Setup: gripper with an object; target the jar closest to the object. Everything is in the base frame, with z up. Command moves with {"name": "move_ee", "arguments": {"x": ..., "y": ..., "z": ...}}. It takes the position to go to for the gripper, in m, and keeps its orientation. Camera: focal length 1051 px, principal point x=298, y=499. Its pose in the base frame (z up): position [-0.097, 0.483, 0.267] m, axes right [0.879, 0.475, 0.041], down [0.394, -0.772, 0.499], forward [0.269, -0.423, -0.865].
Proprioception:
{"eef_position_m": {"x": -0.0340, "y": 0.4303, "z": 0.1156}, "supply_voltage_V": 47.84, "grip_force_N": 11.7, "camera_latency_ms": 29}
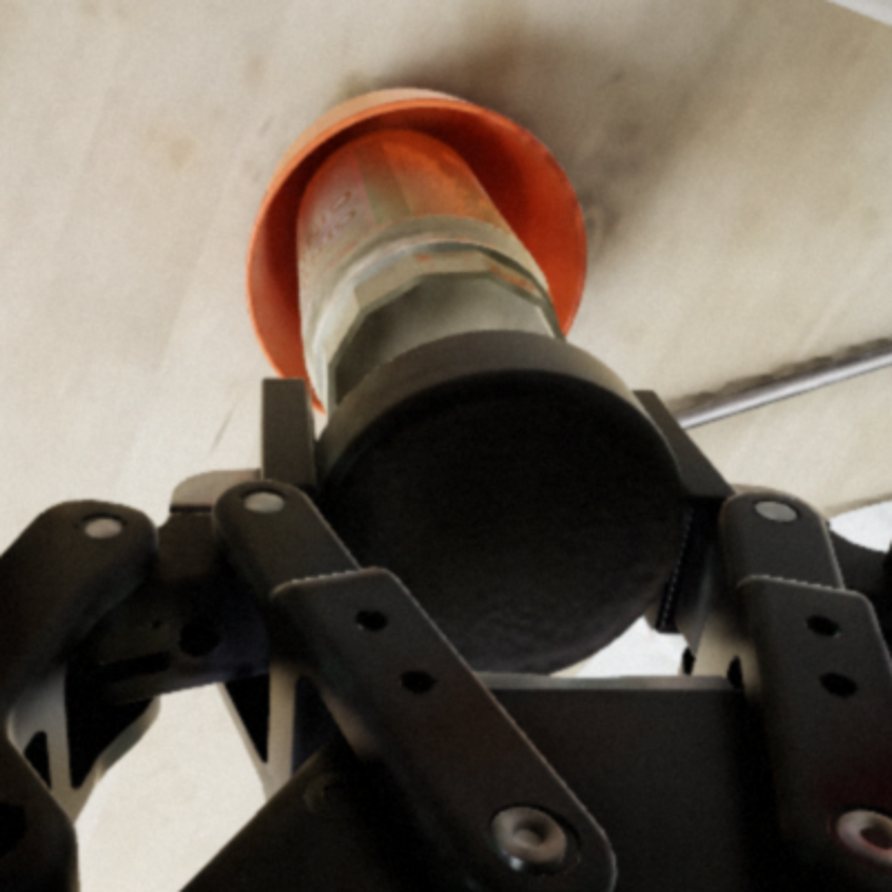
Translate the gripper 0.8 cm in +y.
{"name": "move_ee", "arguments": {"x": -0.0340, "y": 0.4383, "z": 0.1156}}
